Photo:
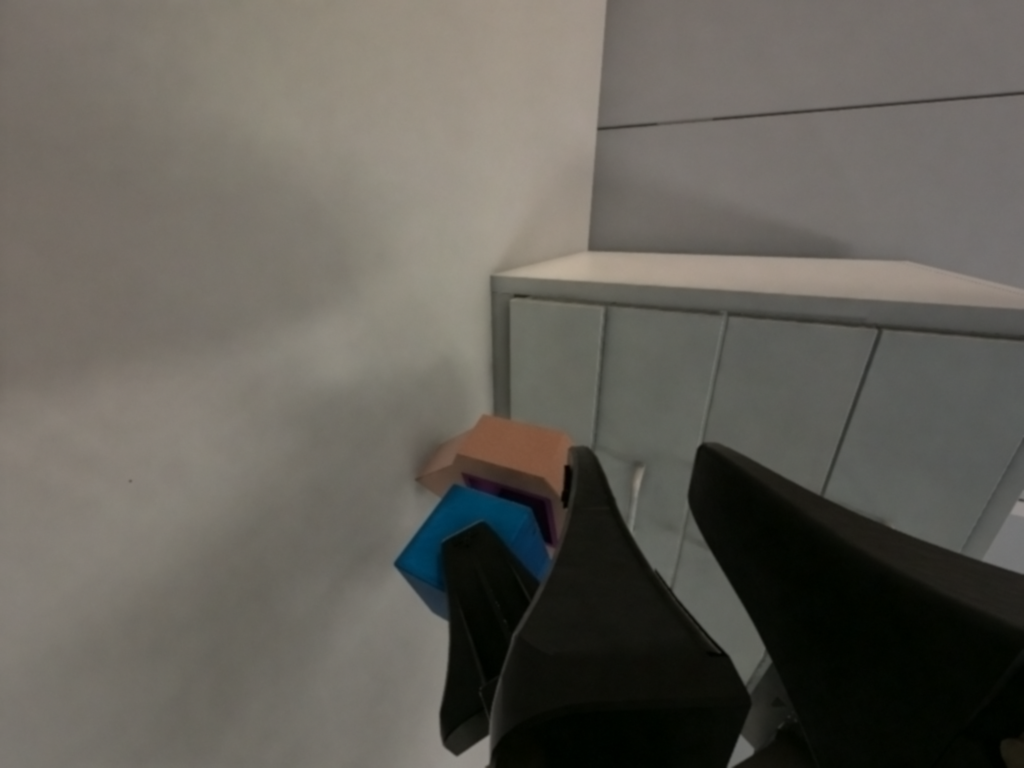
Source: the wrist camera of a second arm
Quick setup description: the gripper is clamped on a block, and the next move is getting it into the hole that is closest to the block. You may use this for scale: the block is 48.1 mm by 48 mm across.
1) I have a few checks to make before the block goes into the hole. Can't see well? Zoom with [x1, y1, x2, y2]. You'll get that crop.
[400, 390, 630, 620]
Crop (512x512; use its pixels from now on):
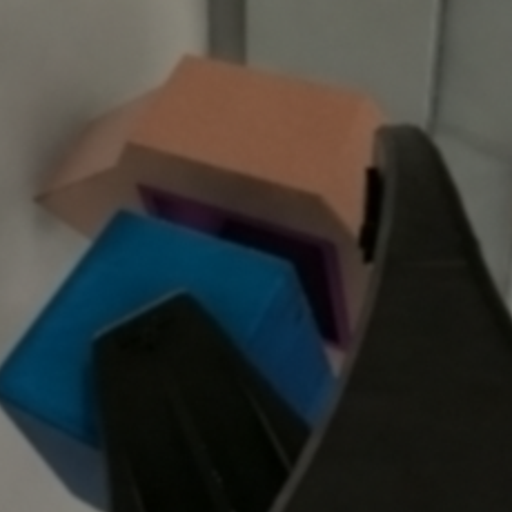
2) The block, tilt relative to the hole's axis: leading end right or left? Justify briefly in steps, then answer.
Leading end at [230, 294]
10 mm back along its center line: [208, 330]
If it were straight, that would be at [211, 332]
The difference has a component of 3.8 px left
At about 4.41 px/mm, that's 3.8 / 4.41 = 0.9 mm
Its tail end leans asin(0.9 / 10) = 5° that way, so its leading end points right
So: Right
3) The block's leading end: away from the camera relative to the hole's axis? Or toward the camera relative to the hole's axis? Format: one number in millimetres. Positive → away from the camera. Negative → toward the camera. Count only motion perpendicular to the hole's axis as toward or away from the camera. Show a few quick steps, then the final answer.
Leading end at [230, 294], hole at [247, 271]
Gap along the axis ≈ 19.3 mm
Pushed straight in, it lands at [263, 228]
Its miss has a component of 45.6 px toward the camera
Scale that way ≈ 1.74 px/mm
Offset = 45.6 / 1.74 = 26.2 mm
So: -26.2
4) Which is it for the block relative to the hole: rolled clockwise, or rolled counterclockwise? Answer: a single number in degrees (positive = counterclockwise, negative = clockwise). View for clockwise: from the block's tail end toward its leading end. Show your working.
Across its leading end, its midline runs from [151, 266] to [319, 327]
Matched to the hole, that would run from [148, 258] to [321, 335]
So it's rolled about 8° counterclockwise
So: +8
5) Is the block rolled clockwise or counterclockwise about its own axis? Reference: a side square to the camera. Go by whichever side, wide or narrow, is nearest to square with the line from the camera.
Counterclockwise
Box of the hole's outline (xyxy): [150, 194, 340, 345]
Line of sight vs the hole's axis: 65°
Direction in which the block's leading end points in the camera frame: [0.49, -0.61, 0.62]
